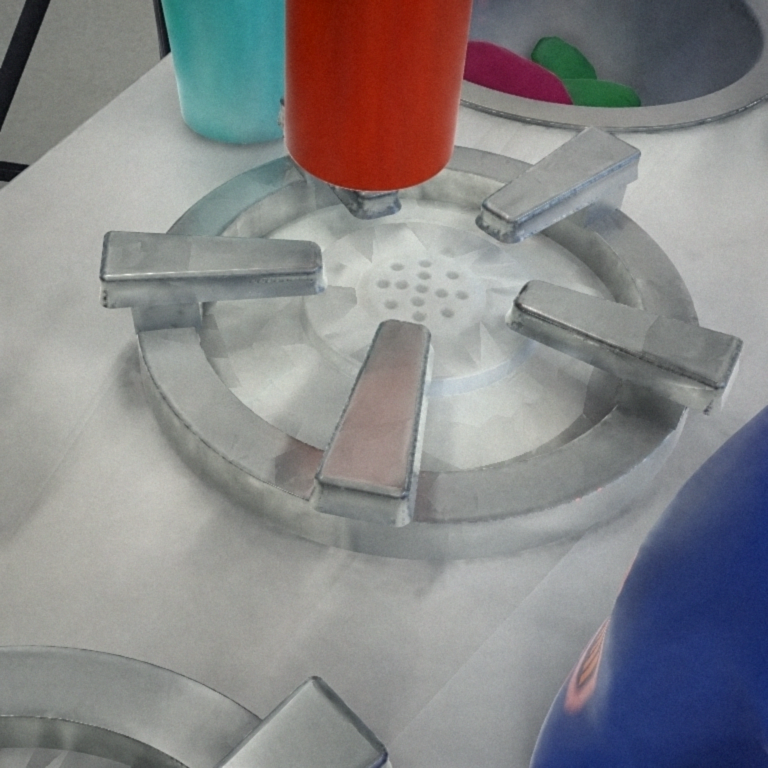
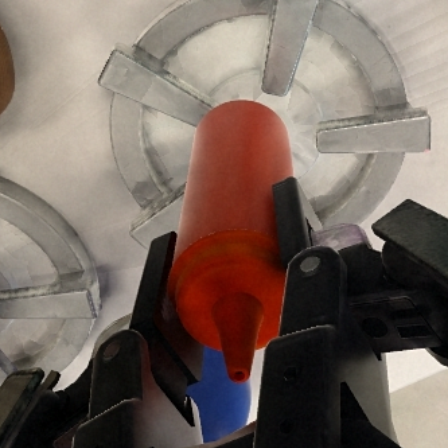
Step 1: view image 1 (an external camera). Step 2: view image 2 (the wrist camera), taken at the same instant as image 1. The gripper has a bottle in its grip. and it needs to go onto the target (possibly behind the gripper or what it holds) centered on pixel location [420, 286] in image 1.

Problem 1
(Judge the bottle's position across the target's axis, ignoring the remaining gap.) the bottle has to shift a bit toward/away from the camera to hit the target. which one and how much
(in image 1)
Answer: toward, 4 mm

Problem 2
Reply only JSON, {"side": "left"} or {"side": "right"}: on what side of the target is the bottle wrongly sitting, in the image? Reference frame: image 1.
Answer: {"side": "left"}

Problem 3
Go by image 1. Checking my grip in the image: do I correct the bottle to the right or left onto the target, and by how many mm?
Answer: Right, 14 mm

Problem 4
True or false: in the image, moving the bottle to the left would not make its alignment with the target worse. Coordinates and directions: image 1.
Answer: False
